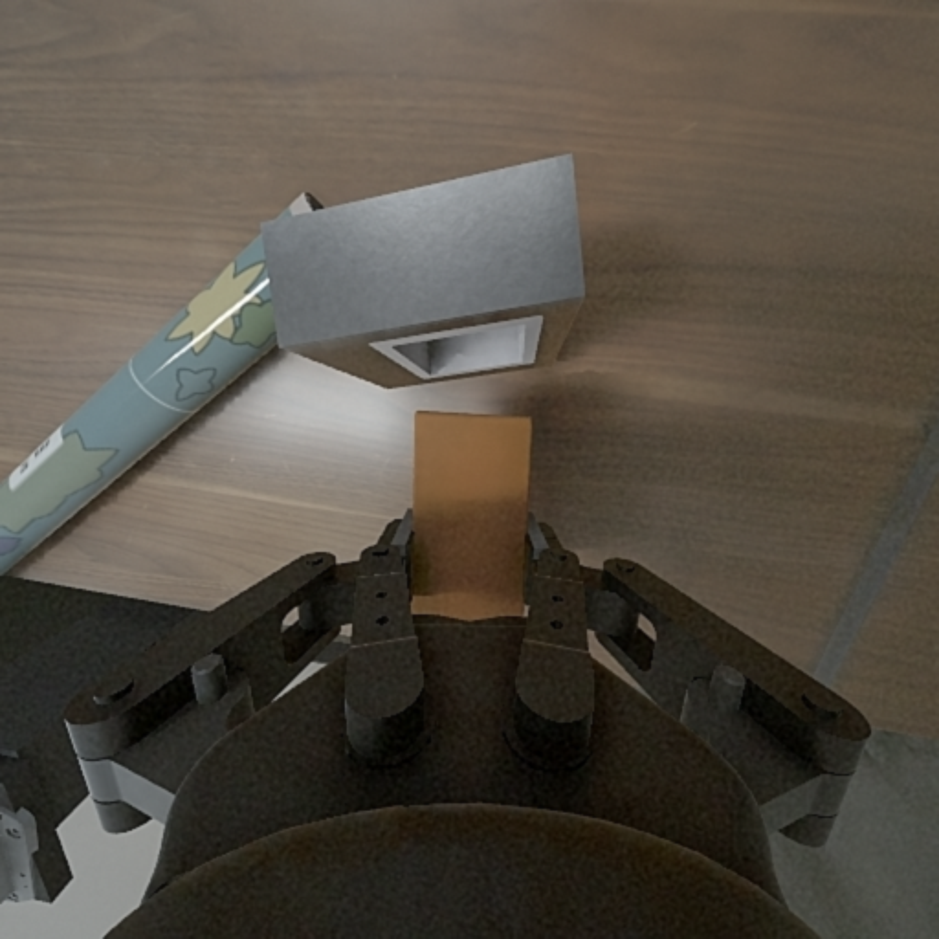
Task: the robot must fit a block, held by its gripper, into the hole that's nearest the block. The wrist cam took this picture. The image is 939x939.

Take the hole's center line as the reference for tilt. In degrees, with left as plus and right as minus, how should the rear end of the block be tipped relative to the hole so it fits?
-10°
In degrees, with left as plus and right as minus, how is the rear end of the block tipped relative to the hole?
+10°
